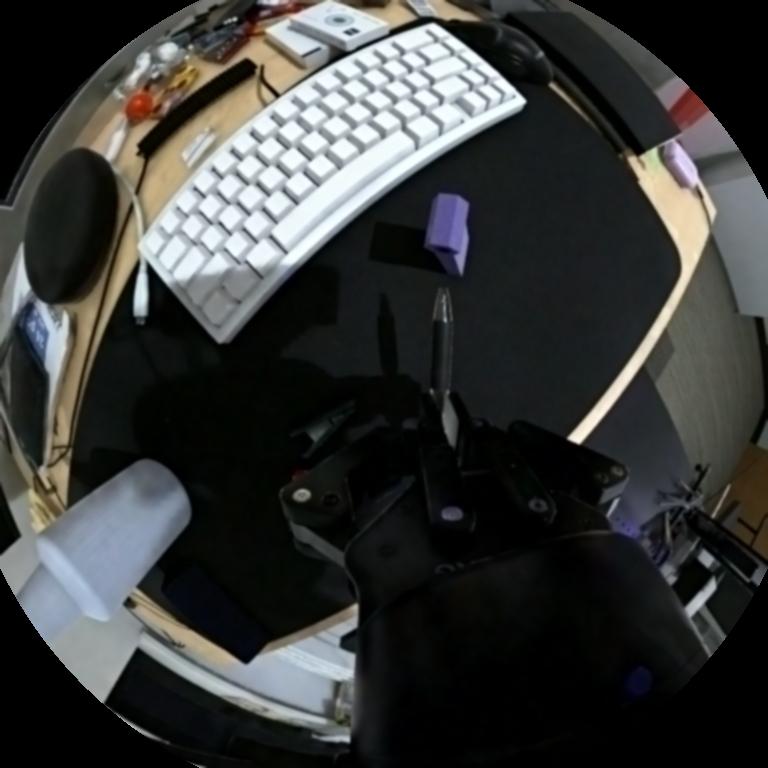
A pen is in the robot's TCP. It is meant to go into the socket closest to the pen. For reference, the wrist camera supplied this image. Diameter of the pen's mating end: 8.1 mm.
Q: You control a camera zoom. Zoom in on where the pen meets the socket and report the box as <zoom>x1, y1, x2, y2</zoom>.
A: <zoom>390, 220, 540, 370</zoom>
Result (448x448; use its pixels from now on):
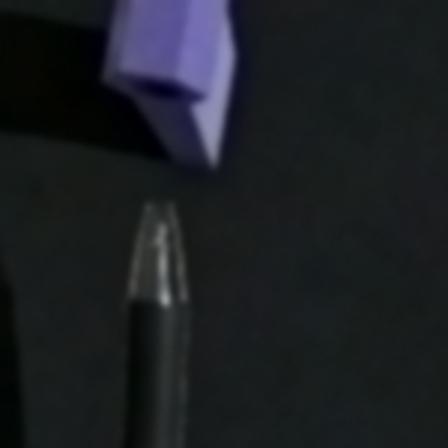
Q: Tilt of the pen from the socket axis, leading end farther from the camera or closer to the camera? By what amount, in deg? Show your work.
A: If it were straight, the pen would be seen about 81° from end-on
It's seen about 92° from end-on
Its back end leans 92 - 81 = 11° farther from the camera, so its leading end points closer to the camera
Answer: closer, 11°
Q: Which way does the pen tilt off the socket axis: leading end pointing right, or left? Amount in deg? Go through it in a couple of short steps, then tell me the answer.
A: Leading end at [159, 201]
30 mm back along its center line: [156, 369]
If it were straight, that would be at [125, 370]
The difference has a component of 31.2 px right
At about 5.67 px/mm, that's 31.2 / 5.67 = 5.5 mm
Its back end leans asin(5.5 / 30) = 11° that way, so its leading end points left
Answer: left, 11°
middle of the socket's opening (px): [155, 89]
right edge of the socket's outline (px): [184, 95]
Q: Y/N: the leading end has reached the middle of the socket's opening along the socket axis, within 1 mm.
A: no
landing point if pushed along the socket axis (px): [180, 94]
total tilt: 15°
